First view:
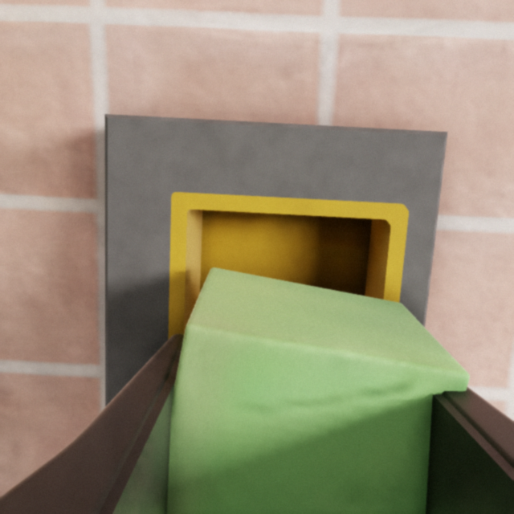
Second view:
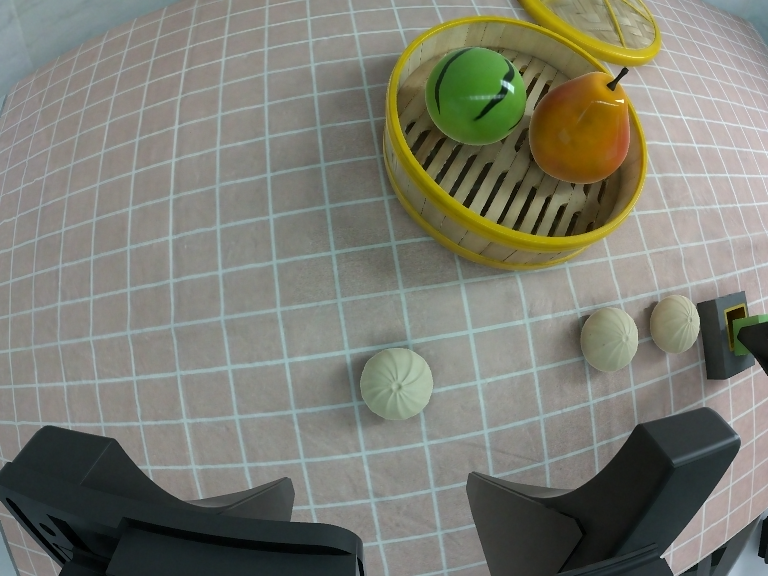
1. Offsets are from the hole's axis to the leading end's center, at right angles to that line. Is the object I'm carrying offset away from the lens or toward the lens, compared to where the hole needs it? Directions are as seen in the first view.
It's offset away from the lens.
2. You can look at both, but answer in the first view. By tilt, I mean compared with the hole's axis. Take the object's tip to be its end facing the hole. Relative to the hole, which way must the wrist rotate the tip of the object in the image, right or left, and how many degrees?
Right, 3 degrees
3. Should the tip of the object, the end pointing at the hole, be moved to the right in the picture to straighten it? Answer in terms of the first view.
Yes
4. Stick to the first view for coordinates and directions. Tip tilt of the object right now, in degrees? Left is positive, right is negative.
+3°
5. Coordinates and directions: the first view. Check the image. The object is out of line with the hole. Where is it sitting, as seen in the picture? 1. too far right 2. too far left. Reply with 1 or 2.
1
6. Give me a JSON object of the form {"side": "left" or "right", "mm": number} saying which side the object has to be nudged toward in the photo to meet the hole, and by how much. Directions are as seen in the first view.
{"side": "left", "mm": 1}
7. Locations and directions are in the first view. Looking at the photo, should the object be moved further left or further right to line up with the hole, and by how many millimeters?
Further left, 1 mm
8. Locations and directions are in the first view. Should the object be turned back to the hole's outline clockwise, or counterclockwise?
counterclockwise
